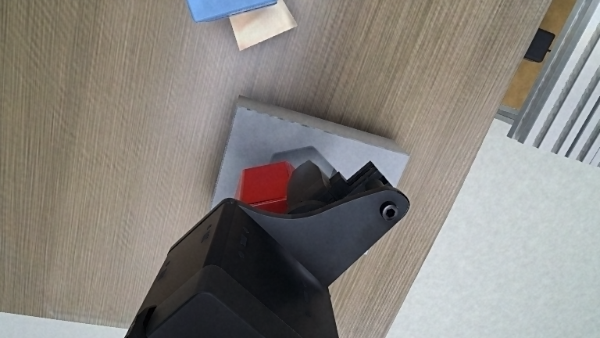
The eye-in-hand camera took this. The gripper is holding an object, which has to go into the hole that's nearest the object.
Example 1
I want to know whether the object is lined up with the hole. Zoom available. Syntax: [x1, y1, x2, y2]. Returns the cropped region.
[150, 60, 400, 310]
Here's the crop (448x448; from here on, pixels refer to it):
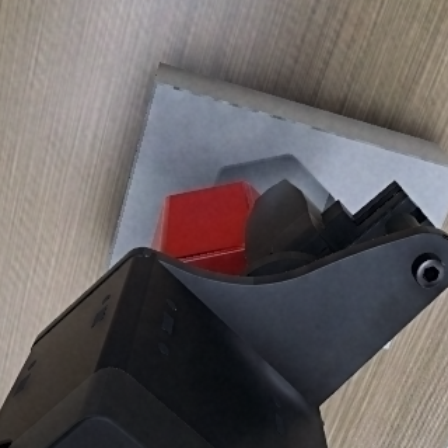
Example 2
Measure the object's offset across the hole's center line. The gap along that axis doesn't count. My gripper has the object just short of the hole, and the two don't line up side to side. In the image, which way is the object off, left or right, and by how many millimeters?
Left, 15.7 mm
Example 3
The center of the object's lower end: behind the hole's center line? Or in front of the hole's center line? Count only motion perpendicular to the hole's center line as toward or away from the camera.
In front
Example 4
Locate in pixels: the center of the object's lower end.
[221, 249]
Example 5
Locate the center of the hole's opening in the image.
[268, 217]
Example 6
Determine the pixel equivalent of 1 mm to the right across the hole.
3.1
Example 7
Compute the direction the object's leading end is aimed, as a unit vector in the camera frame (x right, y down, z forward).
[-0.11, -0.37, 0.92]
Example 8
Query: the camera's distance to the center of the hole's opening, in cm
21.5 cm
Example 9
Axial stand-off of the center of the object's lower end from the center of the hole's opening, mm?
24.9 mm
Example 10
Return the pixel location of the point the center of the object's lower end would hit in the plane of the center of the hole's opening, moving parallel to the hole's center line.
[218, 215]
